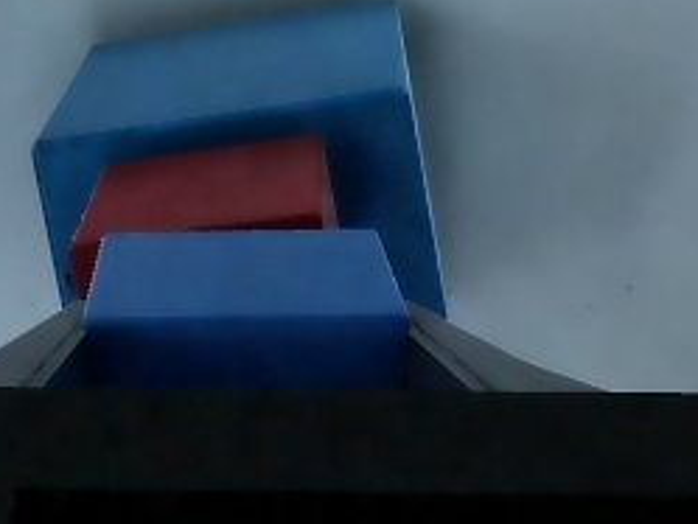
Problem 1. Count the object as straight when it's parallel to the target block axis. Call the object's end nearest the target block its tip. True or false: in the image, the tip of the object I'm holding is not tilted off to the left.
False
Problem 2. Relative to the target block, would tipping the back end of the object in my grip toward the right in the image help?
No
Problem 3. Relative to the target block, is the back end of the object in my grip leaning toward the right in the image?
Yes
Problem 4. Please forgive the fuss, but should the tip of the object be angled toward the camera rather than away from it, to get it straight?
Yes
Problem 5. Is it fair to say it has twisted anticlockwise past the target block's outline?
No
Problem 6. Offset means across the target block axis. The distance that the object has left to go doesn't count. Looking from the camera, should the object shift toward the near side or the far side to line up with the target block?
Far side
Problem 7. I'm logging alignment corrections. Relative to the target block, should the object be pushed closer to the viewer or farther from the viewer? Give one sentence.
It should be pushed farther from the viewer.
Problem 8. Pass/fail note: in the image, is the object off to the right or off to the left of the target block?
Off to the right
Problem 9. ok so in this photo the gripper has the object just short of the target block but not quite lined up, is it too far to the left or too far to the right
too far to the right
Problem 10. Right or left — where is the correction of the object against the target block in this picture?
Left
